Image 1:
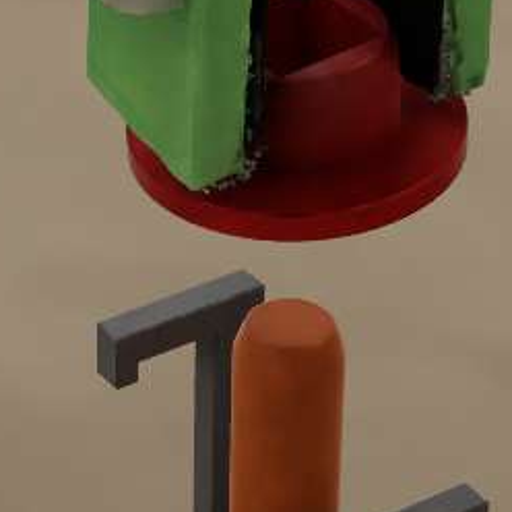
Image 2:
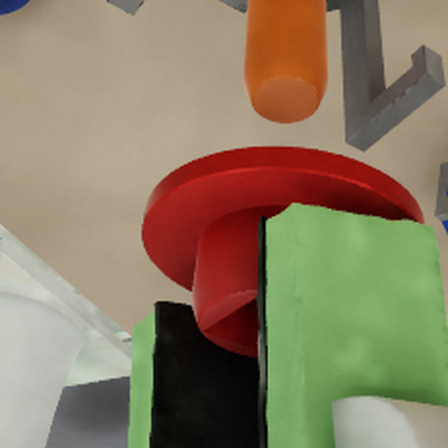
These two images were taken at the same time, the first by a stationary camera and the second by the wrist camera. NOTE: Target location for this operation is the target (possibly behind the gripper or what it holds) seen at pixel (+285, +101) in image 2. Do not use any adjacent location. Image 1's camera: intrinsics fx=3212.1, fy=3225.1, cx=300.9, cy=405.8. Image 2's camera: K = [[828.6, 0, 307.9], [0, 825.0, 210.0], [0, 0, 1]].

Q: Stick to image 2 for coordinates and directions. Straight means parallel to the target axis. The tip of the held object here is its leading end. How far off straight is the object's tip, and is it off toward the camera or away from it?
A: 3°, toward the camera
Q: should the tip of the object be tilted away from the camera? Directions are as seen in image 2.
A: yes
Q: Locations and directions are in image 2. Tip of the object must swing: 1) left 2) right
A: 1
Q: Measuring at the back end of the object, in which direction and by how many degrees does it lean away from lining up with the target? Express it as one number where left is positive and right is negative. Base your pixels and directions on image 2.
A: +2°
